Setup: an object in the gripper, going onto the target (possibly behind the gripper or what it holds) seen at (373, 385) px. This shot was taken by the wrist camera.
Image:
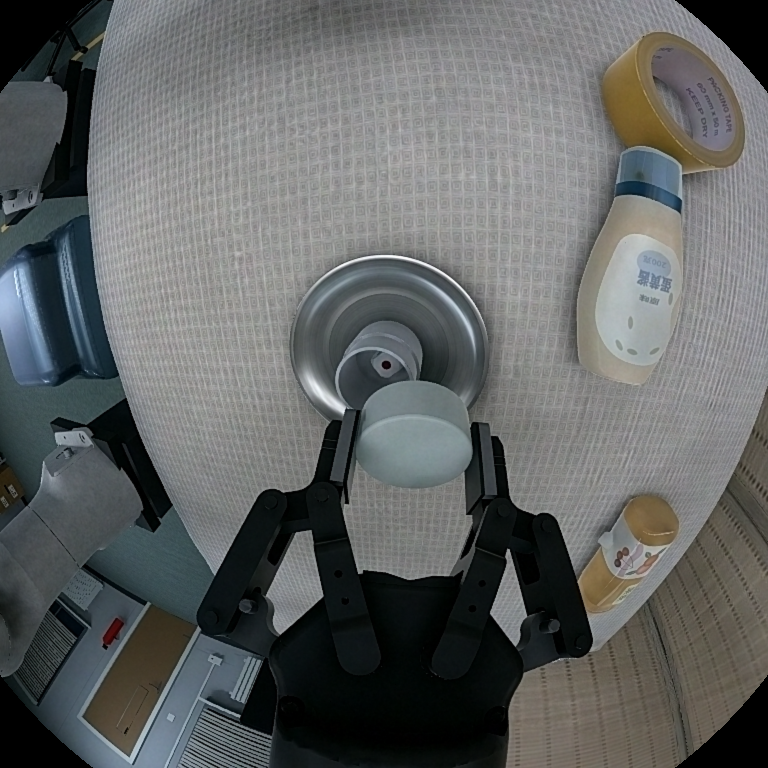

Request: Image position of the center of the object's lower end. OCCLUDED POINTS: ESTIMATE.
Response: (414, 421)
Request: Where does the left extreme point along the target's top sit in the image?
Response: (335, 374)
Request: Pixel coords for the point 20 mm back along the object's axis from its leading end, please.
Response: (413, 454)
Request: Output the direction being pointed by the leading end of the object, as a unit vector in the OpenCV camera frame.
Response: [0.09, -0.64, 0.76]
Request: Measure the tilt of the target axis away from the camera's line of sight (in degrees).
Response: 27 deg
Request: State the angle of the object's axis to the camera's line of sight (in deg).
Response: 46 deg
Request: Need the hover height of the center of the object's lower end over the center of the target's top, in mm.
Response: 28 mm
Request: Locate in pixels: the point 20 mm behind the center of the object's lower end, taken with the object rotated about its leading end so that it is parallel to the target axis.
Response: (411, 445)
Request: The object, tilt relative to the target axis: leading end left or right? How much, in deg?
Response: Left, 7 deg
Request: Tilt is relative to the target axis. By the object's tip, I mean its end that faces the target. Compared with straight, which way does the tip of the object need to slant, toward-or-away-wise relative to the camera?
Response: Away from the camera
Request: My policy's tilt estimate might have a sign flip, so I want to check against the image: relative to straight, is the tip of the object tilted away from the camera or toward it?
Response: The tip is tilted toward the camera.
